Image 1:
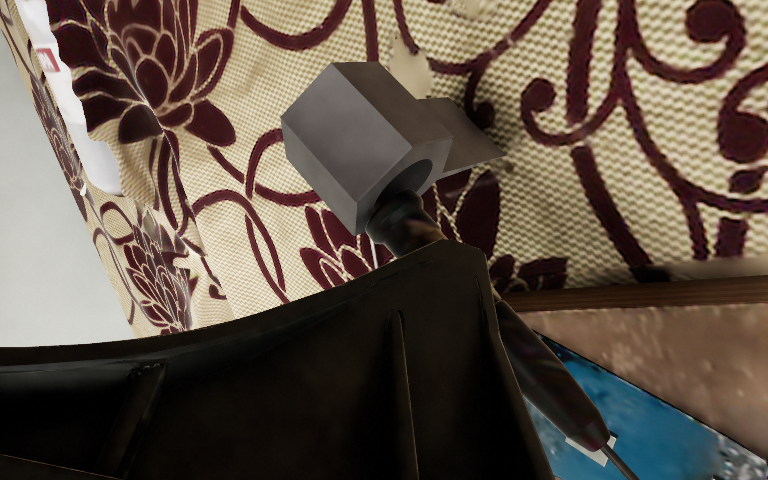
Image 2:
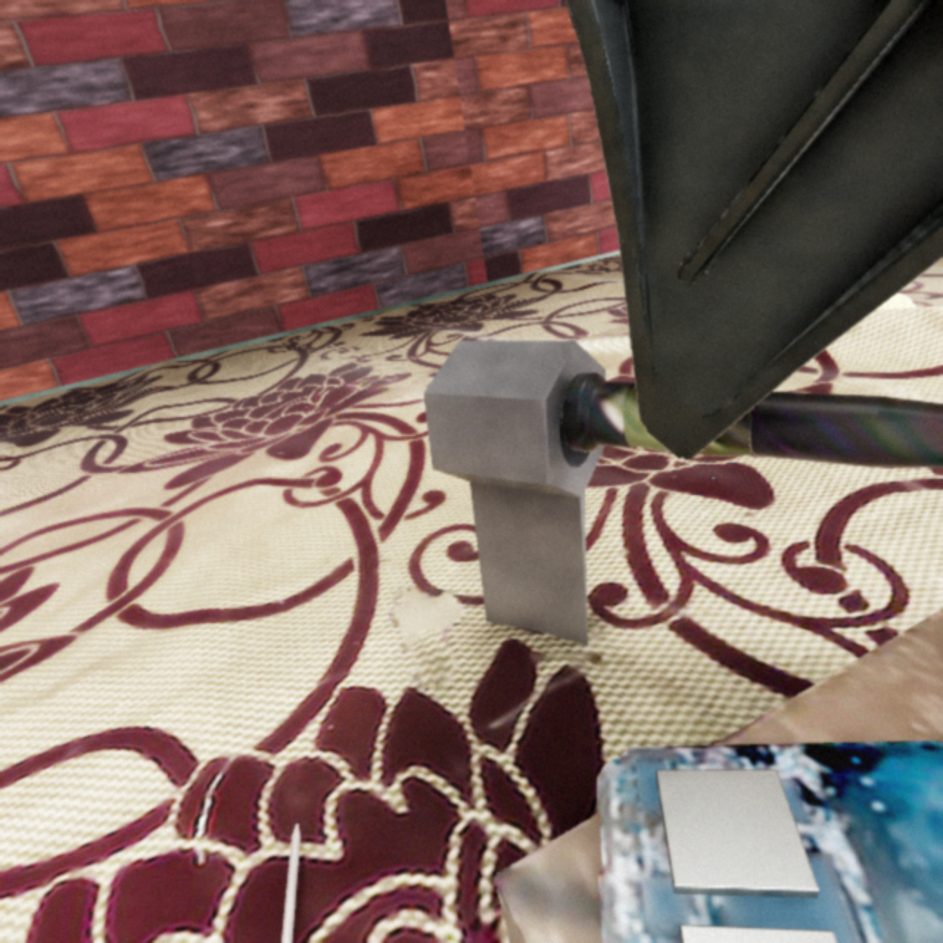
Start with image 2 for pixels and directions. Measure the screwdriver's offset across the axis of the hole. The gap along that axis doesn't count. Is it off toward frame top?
Yes

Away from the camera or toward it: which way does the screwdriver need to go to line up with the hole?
away

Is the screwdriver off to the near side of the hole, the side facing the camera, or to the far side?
near

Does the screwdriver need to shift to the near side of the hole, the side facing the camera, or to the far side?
far
